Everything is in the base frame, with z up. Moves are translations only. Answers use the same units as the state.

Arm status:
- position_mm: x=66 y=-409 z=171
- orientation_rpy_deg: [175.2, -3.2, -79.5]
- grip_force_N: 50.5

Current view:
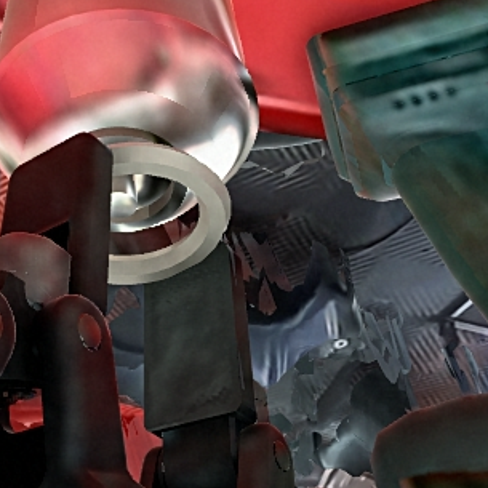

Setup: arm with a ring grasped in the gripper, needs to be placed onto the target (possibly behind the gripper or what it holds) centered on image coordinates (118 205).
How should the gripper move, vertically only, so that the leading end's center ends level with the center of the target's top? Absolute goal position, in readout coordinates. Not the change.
x=66 y=-409 z=168
